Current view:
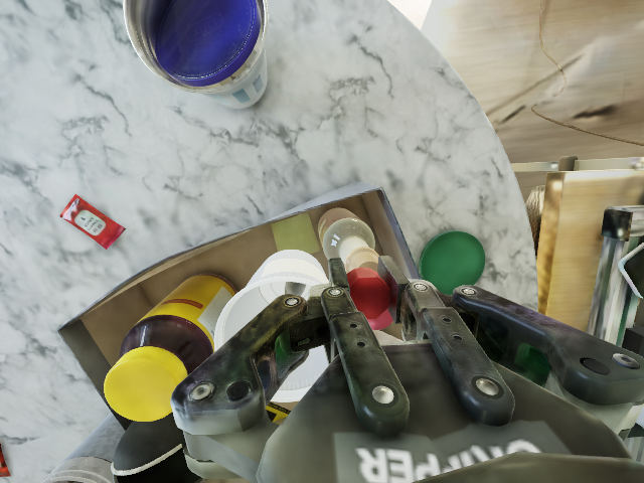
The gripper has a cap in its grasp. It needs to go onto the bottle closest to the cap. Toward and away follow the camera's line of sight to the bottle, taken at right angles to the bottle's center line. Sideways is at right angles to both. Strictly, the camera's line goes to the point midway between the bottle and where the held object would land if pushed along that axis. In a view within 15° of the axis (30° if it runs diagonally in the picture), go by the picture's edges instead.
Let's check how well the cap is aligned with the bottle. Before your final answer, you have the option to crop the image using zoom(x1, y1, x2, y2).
zoom(280, 230, 400, 350)
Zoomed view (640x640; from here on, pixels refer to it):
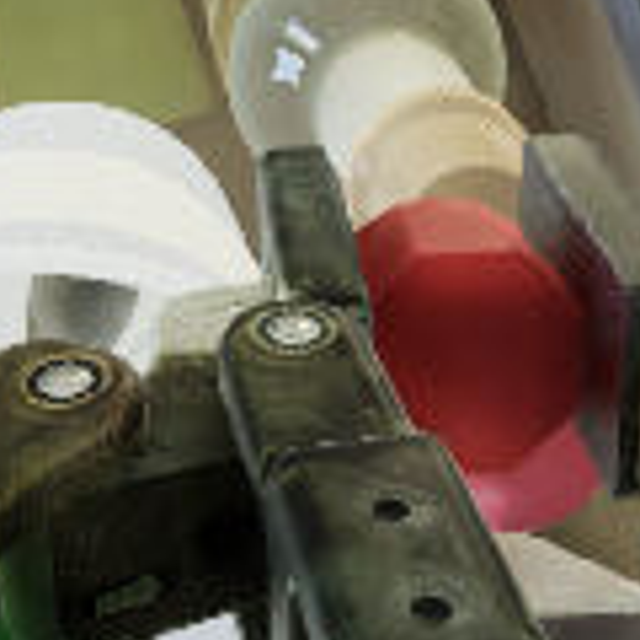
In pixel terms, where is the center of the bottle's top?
(475, 233)
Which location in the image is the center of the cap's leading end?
(435, 306)
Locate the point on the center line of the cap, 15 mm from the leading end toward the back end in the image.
(466, 367)
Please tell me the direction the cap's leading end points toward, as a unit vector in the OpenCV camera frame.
[-0.06, -0.23, 0.97]
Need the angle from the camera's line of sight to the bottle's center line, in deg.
23 deg
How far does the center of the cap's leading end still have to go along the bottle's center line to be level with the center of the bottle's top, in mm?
28.6 mm
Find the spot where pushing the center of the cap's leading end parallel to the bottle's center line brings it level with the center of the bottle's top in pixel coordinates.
(388, 218)
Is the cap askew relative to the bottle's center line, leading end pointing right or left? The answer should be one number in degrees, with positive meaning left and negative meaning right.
-1
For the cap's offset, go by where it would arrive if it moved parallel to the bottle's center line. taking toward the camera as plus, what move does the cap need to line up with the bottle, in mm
-7.5 mm
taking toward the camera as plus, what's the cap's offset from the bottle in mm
+7.5 mm
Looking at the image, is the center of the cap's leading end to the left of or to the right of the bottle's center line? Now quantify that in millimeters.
left, 8.0 mm
